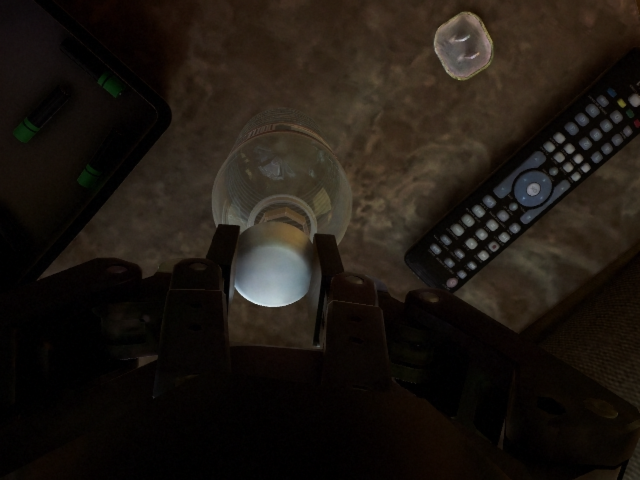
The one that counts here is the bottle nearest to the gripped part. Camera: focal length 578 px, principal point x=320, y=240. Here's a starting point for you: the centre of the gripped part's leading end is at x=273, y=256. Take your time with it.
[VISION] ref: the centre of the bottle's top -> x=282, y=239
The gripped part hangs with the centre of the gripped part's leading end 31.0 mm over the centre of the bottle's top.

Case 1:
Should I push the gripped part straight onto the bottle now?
No. Tilt the gripped part's rear end 14° closer to the camera, pivoting on its leading end. Move the gripped part 2.9 mm right and 4.6 mm farther from the camera. Then guide it straight on.
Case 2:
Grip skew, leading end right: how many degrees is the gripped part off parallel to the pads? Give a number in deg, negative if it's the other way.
0
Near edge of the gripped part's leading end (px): x=274, y=220
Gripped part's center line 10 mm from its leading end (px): x=272, y=274
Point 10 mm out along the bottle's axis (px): x=282, y=248
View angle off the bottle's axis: 18°
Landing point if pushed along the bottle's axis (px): x=275, y=227
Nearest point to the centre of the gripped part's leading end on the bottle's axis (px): x=282, y=269
